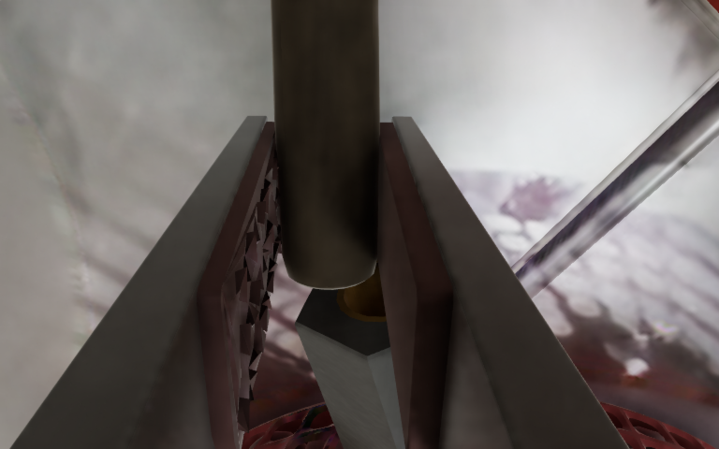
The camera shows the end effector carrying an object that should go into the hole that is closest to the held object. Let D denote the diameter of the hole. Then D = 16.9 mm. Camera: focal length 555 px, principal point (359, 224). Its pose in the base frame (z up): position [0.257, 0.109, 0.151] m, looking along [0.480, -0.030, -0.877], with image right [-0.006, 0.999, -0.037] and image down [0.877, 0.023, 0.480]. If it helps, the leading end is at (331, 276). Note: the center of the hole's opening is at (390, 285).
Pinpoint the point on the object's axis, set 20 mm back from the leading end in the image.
(328, 157)
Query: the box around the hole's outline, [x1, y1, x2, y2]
[343, 257, 438, 316]
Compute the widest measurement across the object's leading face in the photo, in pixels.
88 px
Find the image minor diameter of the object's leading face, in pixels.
32 px
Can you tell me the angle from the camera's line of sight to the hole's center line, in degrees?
56°
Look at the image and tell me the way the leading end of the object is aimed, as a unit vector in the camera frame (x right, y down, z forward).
[0.01, 0.96, 0.27]
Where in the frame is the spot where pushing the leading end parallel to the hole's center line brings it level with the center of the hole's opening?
(340, 303)
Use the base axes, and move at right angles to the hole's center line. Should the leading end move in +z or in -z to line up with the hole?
-z
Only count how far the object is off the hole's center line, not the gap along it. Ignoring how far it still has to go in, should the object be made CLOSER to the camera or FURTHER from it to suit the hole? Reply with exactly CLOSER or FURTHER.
FURTHER
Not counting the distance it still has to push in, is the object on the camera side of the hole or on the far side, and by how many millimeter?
On the camera side, 0.7 mm.
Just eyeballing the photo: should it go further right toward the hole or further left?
It should go further right.
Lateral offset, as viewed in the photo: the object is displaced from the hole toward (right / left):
Left
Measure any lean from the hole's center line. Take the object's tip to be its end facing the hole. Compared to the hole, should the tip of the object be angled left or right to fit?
Right.
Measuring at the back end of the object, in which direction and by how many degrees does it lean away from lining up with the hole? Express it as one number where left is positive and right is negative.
-16°
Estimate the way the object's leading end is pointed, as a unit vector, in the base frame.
[0.97, 0.02, 0.23]
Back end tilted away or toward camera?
away
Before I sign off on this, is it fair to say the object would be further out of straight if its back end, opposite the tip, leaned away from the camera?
Yes
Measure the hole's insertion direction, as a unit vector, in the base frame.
[0.97, 0.26, 0.00]
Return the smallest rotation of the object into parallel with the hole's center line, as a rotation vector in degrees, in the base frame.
[-3, 13, 13]
